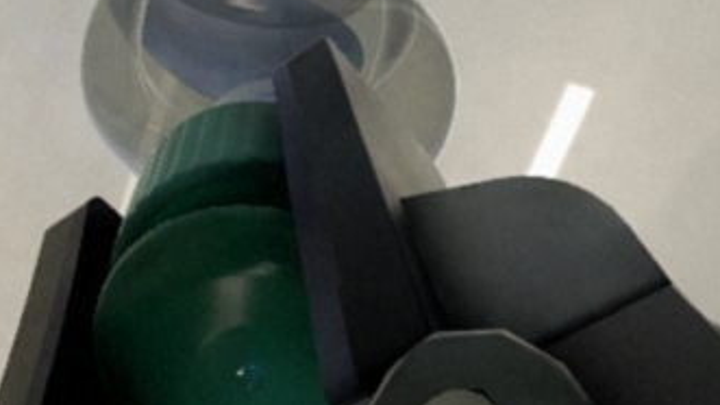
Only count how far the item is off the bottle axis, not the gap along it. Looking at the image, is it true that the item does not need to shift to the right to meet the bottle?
No
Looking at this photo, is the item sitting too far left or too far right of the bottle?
It's sitting too far left.
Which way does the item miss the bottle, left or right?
left
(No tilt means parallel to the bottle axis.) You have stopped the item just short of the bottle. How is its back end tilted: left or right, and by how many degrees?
Left, 4.4°
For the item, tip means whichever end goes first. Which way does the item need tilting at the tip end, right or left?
Left
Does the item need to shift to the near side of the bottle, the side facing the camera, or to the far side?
far
